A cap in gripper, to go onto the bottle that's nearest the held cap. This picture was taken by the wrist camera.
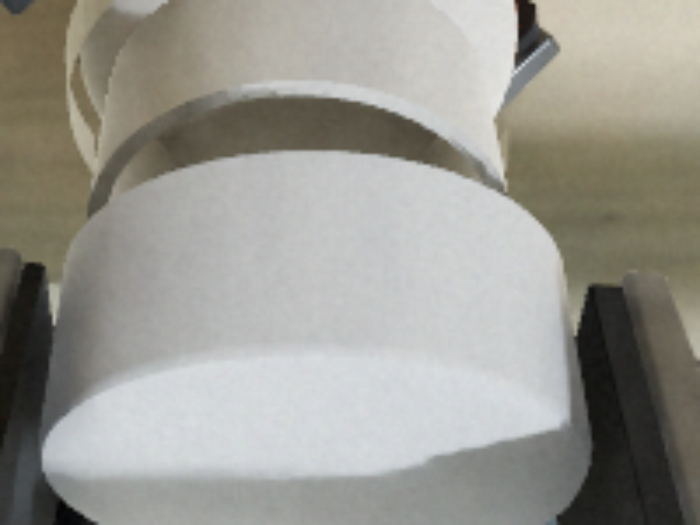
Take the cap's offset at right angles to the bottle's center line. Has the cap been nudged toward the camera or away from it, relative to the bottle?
Away from it
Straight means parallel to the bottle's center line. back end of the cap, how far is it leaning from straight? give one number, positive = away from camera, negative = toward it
+8°
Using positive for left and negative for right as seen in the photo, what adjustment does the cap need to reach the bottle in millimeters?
+1 mm
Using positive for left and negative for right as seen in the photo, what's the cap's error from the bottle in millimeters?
-1 mm
